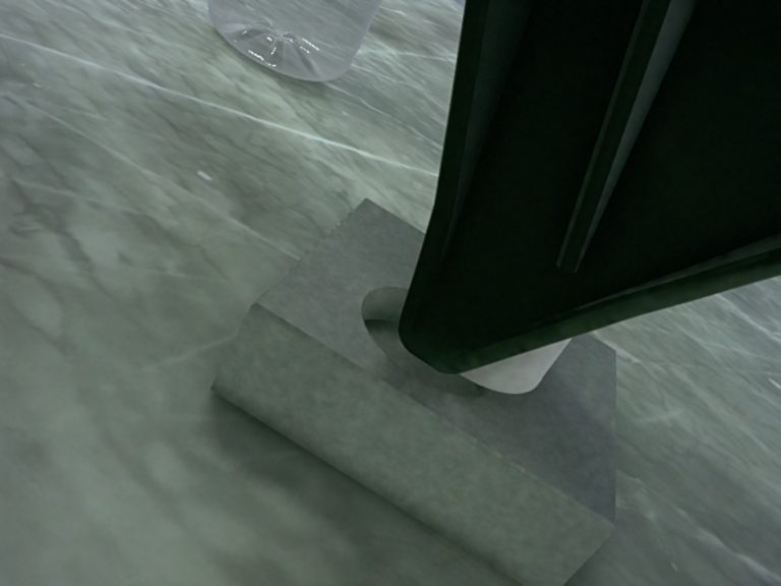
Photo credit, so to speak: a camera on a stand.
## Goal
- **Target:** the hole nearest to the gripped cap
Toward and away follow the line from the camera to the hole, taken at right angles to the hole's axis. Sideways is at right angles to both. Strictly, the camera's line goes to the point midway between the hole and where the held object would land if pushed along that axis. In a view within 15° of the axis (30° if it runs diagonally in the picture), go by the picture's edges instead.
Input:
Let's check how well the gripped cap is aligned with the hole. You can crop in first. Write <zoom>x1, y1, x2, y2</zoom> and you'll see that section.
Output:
<zoom>260, 150, 640, 530</zoom>
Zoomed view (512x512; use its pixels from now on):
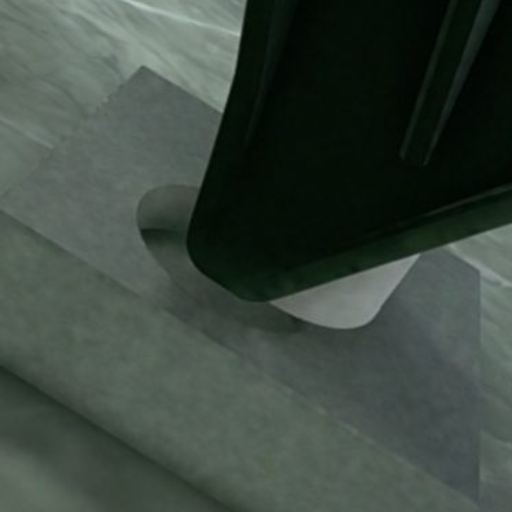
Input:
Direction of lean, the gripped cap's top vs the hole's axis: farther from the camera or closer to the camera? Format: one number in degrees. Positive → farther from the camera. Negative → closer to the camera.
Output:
-0.7
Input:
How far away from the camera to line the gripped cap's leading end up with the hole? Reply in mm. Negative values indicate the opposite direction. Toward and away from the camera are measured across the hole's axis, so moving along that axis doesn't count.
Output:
-5
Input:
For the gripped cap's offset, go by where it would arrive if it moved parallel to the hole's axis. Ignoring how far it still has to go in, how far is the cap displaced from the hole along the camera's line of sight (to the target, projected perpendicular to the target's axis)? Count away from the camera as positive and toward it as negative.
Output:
+5 mm
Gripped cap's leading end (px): [289, 254]
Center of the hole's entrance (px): [234, 254]
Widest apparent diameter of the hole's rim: 218 px
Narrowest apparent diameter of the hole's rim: 105 px
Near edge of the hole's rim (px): [199, 300]
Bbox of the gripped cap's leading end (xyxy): [199, 188, 377, 329]
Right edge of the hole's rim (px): [325, 315]
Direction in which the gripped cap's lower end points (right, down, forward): [-0.45, 0.75, 0.48]
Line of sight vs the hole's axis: 61.2 degrees
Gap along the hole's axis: 3 mm
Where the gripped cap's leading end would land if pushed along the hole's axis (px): [281, 267]
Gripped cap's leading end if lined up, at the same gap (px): [242, 240]
